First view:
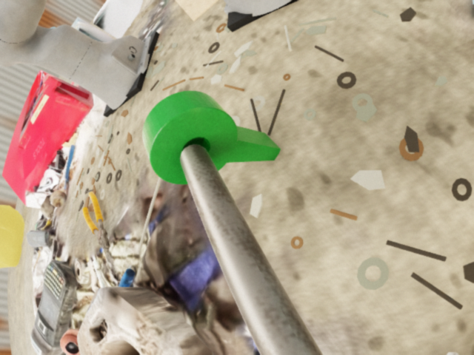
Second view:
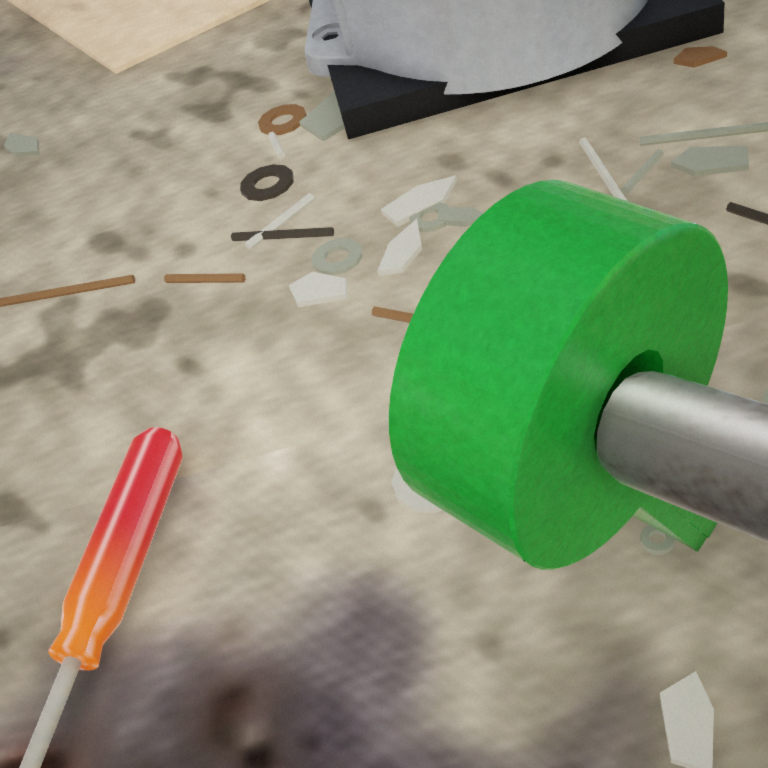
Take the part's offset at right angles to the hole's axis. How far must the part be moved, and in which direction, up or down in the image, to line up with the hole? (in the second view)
3.1 mm up
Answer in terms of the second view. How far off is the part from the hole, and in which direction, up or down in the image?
3.1 mm down
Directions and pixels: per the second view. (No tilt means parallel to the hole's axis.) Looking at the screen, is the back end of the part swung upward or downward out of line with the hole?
upward
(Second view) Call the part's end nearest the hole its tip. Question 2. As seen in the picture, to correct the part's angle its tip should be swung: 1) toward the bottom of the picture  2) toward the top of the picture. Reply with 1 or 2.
2
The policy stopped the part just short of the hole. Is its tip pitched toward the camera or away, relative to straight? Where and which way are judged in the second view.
Its tip is pitched away from the camera.
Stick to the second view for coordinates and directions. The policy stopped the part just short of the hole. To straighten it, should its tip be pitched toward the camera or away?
Its tip should be pitched toward the camera.
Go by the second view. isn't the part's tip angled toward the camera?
no
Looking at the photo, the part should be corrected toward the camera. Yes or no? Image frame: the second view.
No
